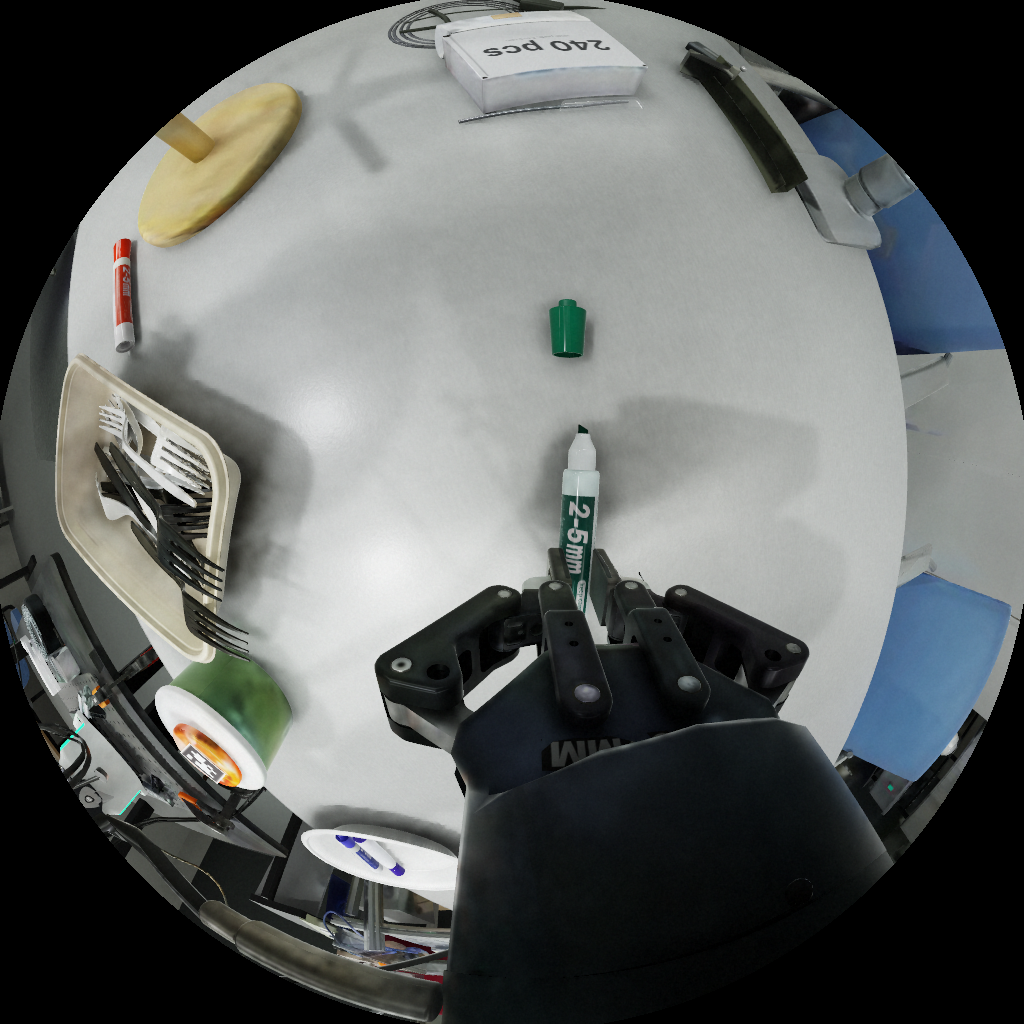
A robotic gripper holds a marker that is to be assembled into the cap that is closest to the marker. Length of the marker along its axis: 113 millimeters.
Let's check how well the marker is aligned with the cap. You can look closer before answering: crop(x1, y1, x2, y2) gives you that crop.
crop(490, 300, 700, 510)
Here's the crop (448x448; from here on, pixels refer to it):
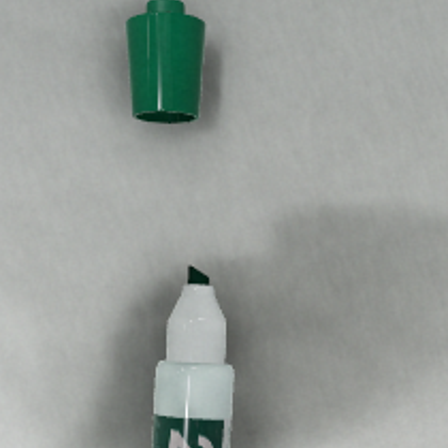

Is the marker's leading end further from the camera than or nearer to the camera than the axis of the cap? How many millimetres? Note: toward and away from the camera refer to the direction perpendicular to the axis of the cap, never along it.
Can't tell exactly from this view: probably between 14.0 mm nearer and 2.0 mm nearer. A closer look or another angle would help.
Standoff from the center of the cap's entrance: 34.1 mm
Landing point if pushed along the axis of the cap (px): (197, 114)
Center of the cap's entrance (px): (165, 117)
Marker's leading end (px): (194, 265)
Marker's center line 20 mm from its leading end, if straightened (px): (191, 354)
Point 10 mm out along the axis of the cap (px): (165, 159)

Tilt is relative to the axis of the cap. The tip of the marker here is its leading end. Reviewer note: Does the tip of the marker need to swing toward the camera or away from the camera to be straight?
The tip needs to swing 7° toward the camera.
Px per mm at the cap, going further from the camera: 0.8
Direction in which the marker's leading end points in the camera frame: [0.04, -0.99, -0.13]
